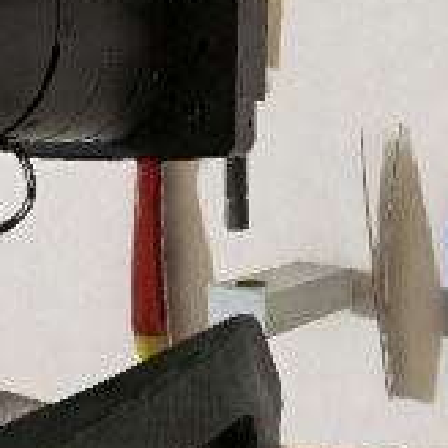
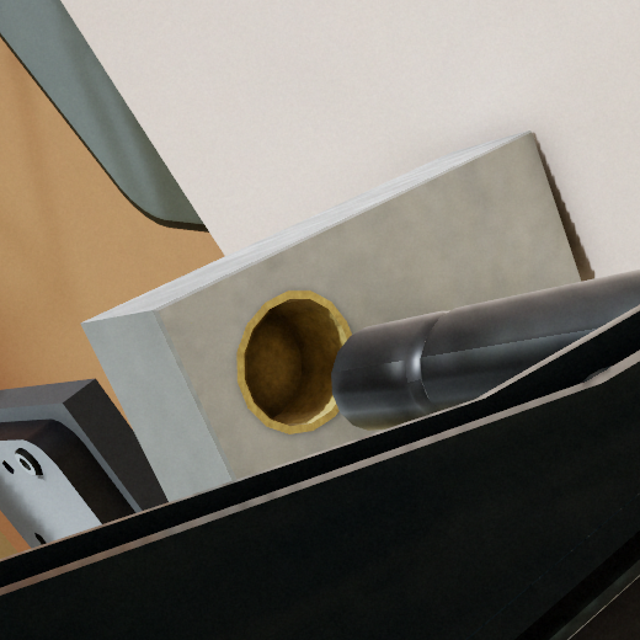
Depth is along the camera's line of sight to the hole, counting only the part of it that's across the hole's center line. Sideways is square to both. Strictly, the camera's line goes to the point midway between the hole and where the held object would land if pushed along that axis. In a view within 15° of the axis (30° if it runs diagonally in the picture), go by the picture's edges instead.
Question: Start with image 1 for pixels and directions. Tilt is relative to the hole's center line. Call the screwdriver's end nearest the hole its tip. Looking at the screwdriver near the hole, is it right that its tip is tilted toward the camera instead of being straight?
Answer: Yes

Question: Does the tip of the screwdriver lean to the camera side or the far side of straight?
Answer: It leans to the camera side, by 2°.

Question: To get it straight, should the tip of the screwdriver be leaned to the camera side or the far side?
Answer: Lean it 2° to the far side.

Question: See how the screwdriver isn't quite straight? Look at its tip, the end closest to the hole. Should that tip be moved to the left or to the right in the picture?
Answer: Left

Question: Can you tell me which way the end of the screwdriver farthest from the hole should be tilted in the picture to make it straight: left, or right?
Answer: Right

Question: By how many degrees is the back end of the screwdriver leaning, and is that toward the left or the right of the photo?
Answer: 2°, toward the left.

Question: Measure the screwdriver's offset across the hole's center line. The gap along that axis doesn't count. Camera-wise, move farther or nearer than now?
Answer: Farther

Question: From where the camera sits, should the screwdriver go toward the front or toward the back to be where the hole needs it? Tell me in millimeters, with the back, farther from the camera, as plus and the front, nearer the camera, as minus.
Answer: +6 mm

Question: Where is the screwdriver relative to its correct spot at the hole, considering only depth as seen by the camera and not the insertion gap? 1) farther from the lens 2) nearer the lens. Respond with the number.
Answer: 2

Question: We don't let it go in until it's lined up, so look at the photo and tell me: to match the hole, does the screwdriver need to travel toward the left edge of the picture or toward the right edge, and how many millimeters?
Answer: Toward the right edge, 6 mm
